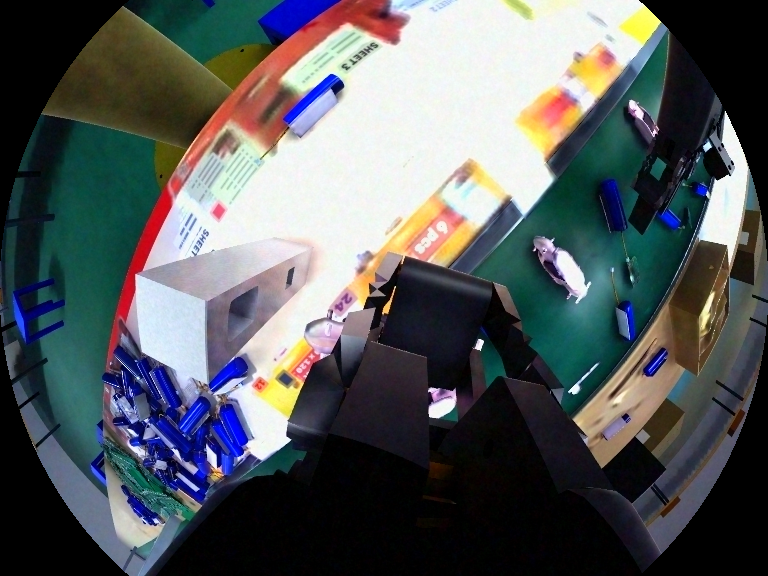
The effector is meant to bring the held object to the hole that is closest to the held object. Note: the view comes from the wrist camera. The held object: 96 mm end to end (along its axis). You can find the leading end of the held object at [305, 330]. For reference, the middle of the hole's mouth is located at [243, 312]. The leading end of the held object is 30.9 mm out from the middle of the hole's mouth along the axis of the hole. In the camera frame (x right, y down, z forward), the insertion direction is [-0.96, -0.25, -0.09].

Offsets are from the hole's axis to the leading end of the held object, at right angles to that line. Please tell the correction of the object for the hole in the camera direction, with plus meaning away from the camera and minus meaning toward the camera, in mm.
-6.3 mm

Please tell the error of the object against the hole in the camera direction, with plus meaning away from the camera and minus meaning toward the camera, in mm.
+6.3 mm

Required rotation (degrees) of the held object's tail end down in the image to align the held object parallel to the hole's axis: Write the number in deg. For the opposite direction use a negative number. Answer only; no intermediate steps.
4

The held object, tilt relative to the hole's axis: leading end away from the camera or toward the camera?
toward

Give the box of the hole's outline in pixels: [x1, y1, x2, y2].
[227, 283, 259, 345]

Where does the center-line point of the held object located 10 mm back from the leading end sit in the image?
[324, 334]

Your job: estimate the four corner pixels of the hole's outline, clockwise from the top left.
[229, 302], [259, 283], [255, 319], [227, 345]

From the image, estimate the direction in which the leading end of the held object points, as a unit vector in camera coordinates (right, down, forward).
[-0.95, -0.21, -0.21]

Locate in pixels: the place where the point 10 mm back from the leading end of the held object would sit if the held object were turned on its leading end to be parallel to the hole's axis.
[324, 335]

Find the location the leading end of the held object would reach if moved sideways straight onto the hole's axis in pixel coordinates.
[302, 330]

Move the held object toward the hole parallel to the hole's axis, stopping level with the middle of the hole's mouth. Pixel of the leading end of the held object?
[248, 313]
